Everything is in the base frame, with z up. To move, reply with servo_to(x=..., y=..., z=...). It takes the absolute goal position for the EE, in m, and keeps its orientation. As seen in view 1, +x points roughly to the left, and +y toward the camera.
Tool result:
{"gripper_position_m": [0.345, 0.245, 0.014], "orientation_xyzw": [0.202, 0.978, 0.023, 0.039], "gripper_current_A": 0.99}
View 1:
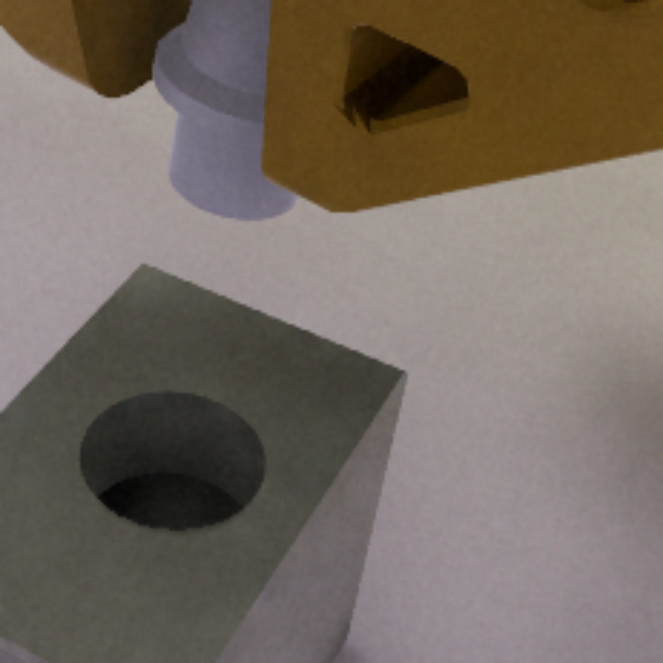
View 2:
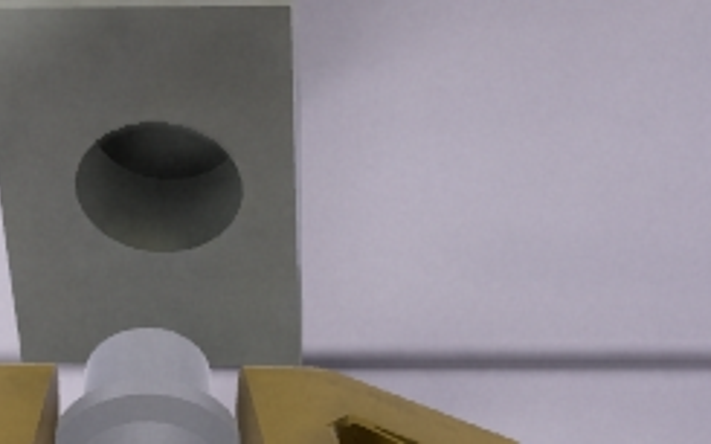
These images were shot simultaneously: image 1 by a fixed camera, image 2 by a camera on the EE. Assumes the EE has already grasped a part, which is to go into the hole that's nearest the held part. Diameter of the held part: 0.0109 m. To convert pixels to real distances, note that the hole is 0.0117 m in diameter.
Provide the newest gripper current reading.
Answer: 0.99 A
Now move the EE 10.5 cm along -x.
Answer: servo_to(x=0.240, y=0.245, z=0.014)
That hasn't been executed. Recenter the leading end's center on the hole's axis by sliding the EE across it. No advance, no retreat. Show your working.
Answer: Now at [0.345, 0.245, 0.014]
Move by [0.002, 0.002, 0.000]
x: 0.345 + 0.002 = 0.347
y: 0.245 + 0.002 = 0.247
z: 0.014 + 0.000 = 0.014
Answer: servo_to(x=0.347, y=0.247, z=0.014)
